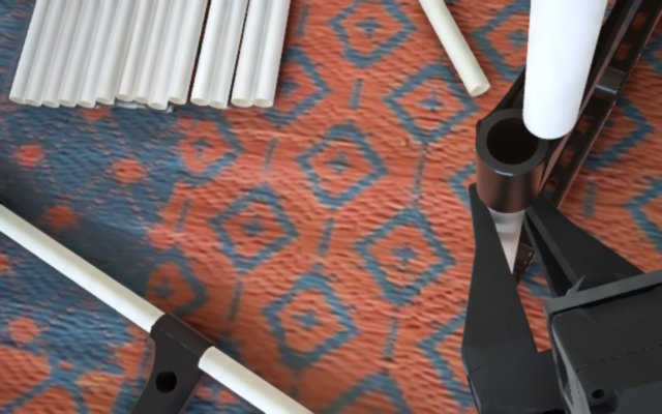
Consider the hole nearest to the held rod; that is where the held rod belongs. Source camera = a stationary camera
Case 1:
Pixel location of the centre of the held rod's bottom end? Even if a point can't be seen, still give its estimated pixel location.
(549, 114)
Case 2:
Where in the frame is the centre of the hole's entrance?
(512, 141)
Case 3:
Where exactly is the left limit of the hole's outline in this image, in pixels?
(486, 137)
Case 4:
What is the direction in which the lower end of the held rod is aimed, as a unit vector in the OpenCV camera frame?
[0.23, 0.27, 0.93]
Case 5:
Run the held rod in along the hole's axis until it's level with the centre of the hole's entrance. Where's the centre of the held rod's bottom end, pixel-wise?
(547, 124)
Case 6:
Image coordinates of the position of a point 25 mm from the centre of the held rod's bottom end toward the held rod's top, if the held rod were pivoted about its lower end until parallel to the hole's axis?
(559, 68)
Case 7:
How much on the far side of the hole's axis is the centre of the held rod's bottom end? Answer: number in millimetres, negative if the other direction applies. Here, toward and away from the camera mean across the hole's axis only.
6
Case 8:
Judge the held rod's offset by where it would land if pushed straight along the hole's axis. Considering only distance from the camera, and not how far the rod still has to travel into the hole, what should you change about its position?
Move it closer to the camera
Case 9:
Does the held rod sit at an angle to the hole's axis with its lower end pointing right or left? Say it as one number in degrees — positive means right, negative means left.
1
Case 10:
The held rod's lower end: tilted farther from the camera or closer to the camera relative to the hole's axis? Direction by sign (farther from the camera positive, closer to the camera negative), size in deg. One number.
1
